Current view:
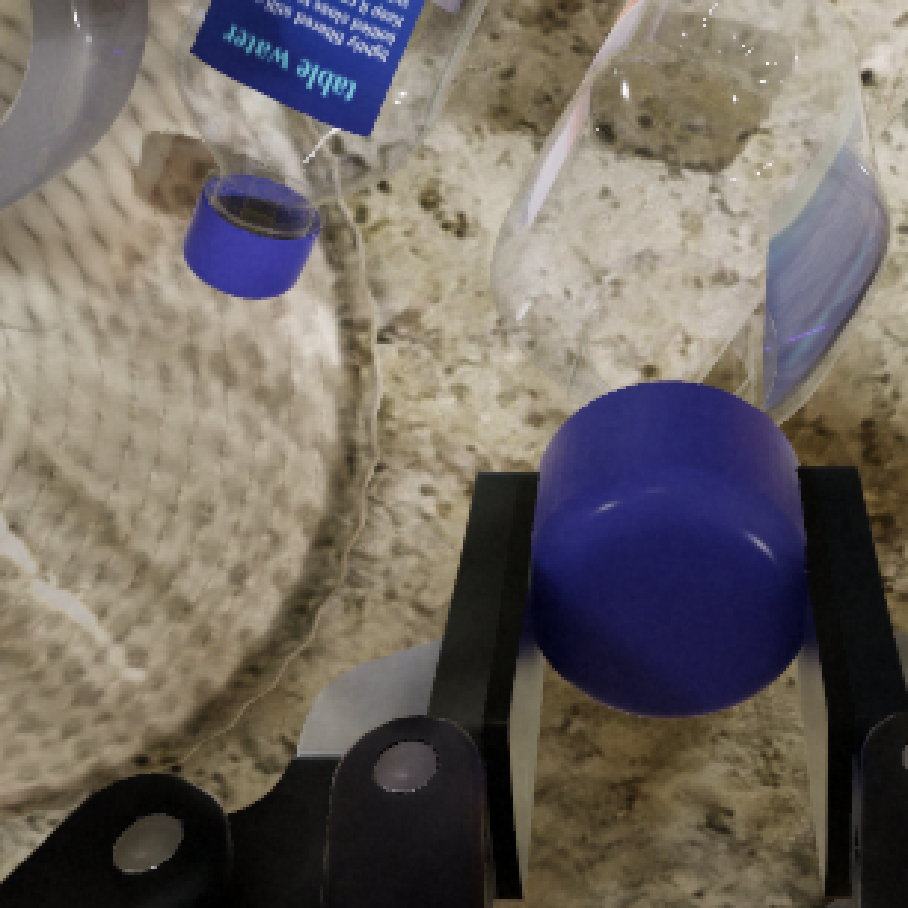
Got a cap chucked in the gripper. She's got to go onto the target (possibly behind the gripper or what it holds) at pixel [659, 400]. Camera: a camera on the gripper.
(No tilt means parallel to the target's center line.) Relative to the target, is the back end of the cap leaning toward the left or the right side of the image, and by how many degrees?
Toward the right side, 5.4 degrees
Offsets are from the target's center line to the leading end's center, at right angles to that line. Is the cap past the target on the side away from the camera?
No
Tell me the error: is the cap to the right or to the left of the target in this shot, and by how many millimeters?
To the right, 3.3 millimeters
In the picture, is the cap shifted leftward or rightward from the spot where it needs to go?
It's shifted rightward.
